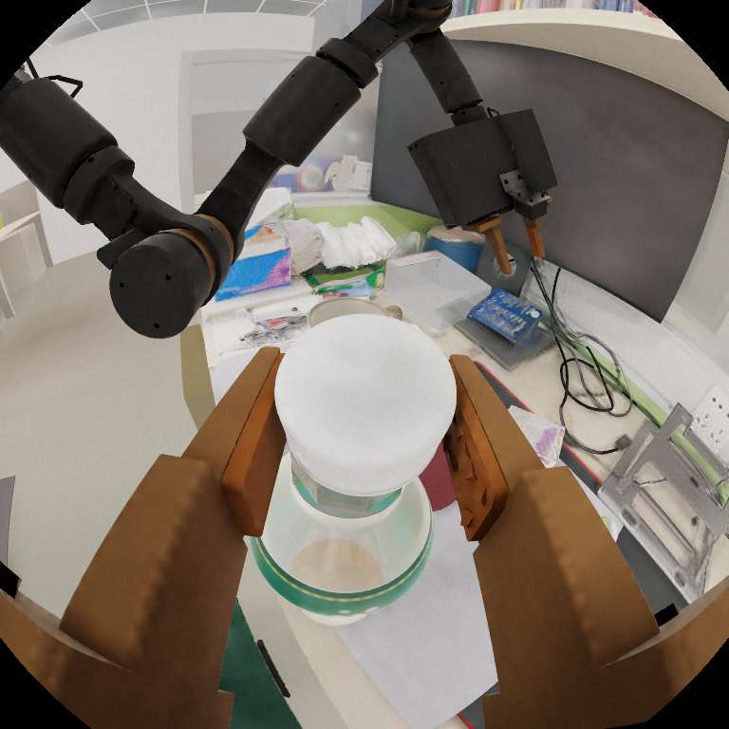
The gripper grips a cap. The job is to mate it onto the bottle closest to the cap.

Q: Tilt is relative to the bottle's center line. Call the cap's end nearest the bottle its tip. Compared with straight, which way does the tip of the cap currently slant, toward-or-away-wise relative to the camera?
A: Away from the camera
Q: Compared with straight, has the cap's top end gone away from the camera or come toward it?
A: Toward
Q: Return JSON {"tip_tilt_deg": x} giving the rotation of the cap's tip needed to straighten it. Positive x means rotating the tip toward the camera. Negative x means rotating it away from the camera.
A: {"tip_tilt_deg": 15}
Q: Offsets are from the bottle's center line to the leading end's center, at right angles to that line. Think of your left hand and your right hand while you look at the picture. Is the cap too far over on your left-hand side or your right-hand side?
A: It's too far over on the right-hand side.
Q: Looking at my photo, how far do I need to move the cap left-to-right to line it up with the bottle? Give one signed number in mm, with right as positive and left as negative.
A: -1.7 mm
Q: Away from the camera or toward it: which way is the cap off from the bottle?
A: away
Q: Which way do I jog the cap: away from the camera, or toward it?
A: toward
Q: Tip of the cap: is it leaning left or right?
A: Right.
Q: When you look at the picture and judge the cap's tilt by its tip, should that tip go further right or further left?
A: The tip should go further left.
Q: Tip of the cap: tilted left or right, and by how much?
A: Right by 2°
